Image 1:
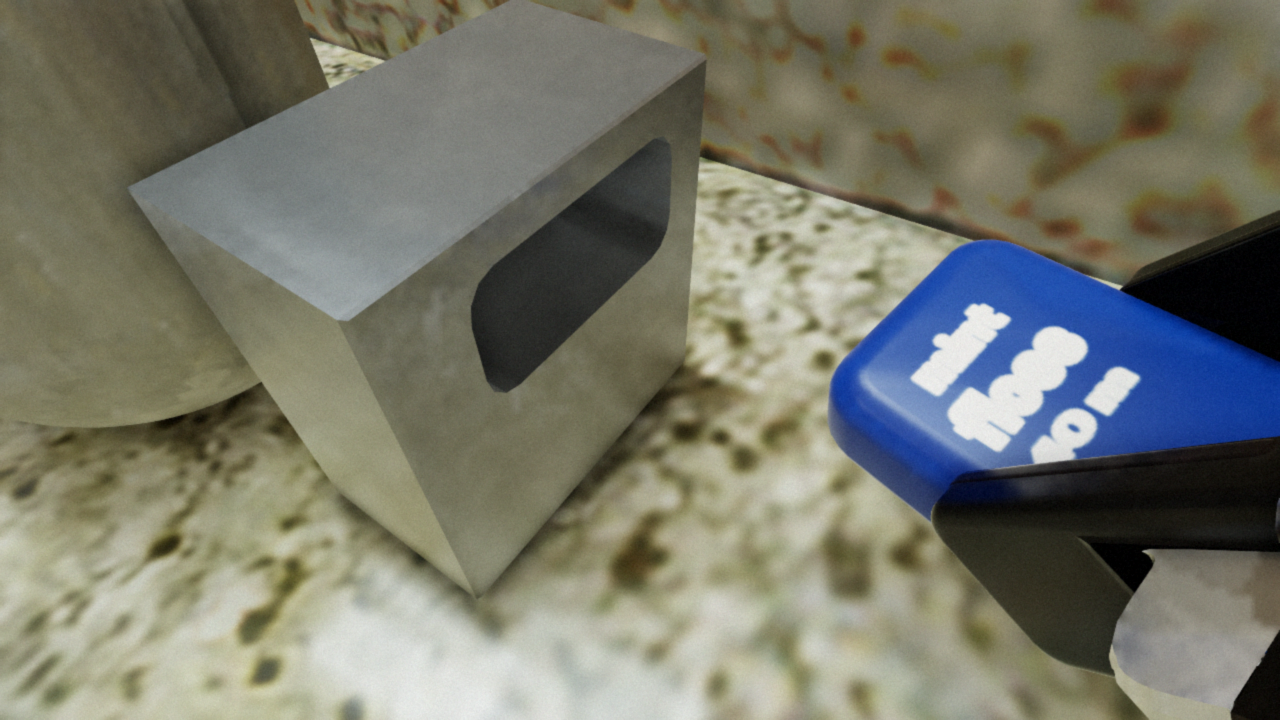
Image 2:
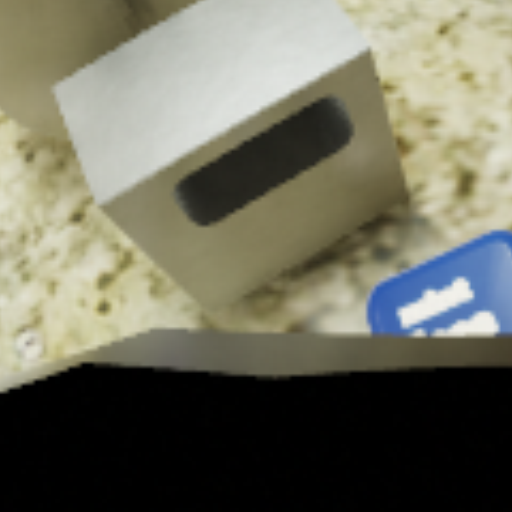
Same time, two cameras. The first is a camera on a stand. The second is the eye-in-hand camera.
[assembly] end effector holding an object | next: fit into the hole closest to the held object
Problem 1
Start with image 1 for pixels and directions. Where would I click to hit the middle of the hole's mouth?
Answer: (587, 260)
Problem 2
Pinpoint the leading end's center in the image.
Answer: (890, 326)
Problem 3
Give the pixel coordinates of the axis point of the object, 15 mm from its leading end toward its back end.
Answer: (989, 385)
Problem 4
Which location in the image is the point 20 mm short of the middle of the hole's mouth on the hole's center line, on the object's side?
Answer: (711, 319)
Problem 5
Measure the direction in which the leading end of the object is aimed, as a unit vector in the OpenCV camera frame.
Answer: [-0.66, -0.54, 0.52]
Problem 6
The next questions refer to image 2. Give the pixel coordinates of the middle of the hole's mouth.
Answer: (266, 163)
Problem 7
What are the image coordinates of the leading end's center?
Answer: (443, 263)
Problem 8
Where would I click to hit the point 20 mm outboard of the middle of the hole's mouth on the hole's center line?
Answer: (307, 232)
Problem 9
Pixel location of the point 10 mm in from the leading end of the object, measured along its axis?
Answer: (459, 305)
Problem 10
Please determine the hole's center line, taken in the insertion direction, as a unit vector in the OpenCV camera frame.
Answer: [-0.52, -0.70, 0.49]
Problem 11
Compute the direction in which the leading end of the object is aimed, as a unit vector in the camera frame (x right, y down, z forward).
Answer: [-0.29, -0.78, 0.55]
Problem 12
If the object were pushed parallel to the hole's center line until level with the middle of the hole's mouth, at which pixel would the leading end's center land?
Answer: (354, 135)
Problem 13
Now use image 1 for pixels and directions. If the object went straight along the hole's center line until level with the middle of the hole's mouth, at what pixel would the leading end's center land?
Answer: (667, 231)
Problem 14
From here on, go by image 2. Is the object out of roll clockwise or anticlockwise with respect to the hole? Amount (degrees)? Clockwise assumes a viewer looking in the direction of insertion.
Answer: 13° anticlockwise
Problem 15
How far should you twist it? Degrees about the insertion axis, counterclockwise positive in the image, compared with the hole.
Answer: -13
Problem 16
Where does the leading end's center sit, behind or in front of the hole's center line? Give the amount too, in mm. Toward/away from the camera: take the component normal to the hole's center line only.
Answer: 10.0 mm behind
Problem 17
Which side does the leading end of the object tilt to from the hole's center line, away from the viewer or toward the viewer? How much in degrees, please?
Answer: 3° away
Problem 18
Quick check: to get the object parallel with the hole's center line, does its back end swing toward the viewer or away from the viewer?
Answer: away
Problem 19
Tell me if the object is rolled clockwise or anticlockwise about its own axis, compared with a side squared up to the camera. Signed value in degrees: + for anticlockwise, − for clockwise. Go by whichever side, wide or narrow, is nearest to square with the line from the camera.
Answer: 10
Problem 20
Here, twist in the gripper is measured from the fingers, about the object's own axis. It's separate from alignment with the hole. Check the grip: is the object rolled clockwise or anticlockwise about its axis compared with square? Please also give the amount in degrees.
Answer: 2° anticlockwise
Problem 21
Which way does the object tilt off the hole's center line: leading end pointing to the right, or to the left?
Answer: right
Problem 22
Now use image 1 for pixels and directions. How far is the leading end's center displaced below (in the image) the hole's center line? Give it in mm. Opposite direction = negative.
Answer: -8.9
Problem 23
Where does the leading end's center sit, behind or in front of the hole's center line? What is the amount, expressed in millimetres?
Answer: 20.4 mm behind
